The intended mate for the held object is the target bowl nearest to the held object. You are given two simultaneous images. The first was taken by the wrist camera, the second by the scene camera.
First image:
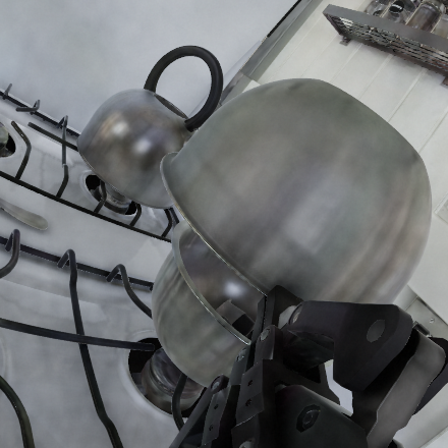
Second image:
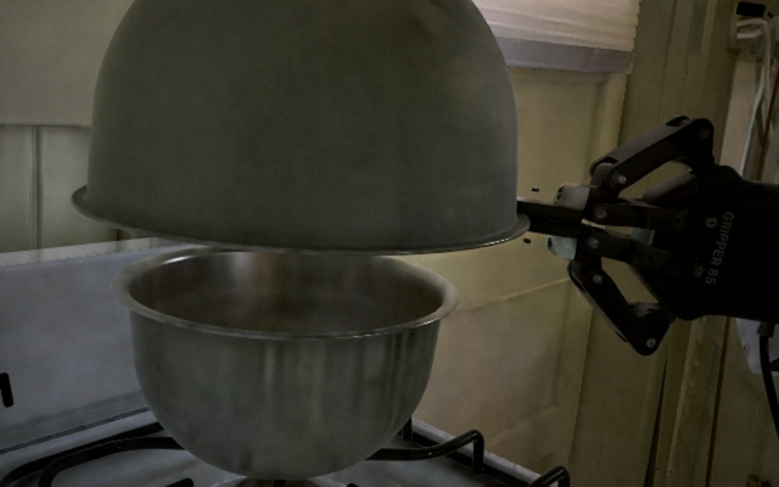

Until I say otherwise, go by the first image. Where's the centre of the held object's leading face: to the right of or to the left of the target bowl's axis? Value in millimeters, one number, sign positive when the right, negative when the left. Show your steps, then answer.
Lower end at (277, 238), target bowl at (261, 286)
Gap along the axis ≈ 44.6 mm
Pushed straight on, it lands at (243, 277)
Its miss has a component of 20.3 px to the left
Scale that way ≈ 1.19 px/mm
Offset = 20.3 / 1.19 = 17.1 mm
So: -17.1

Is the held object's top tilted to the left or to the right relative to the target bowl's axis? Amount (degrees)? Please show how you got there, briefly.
Lower end at (277, 238)
50 mm back along its center line: (317, 189)
If it were straight, that would be at (317, 189)
The difference has a component of 0.6 px to the left
At about 1.29 px/mm, that's 0.6 / 1.29 = 0.5 mm
Its top leans asin(0.5 / 50) = 1° that way, so its lower end points to the right
So: left, 1 degree

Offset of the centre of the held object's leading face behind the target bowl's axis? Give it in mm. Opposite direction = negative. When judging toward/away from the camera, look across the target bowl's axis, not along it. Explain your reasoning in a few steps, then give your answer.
The first image: lower end at (277, 238), target bowl at (261, 286)
The second image: lower end at (307, 203), target bowl at (290, 280)
Let g be the gap along the axis, d the offset away from the first image's camera, and s the offset to the right in the first image
s ≈ -17.1 mm
In the first image it looks 36.8 mm out along the axis: 0.92 g + 0.38 d + 0.01 s = 36.8
In the second image it looks 6.8 mm across the axis (right is positive): -0.97 d + 0.24 s = 6.8
Solving: g = 44.8 mm, d = -11.2 mm
So: -11.2
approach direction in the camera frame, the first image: [-0.62, 0.78, 0.08]
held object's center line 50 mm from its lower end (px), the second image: (312, 100)
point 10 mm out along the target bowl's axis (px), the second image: (291, 262)
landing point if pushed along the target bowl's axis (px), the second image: (303, 291)

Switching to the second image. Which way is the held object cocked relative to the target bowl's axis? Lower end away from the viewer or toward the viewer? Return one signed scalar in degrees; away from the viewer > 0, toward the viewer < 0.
0

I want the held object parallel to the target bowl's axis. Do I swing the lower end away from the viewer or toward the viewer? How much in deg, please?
0 degrees
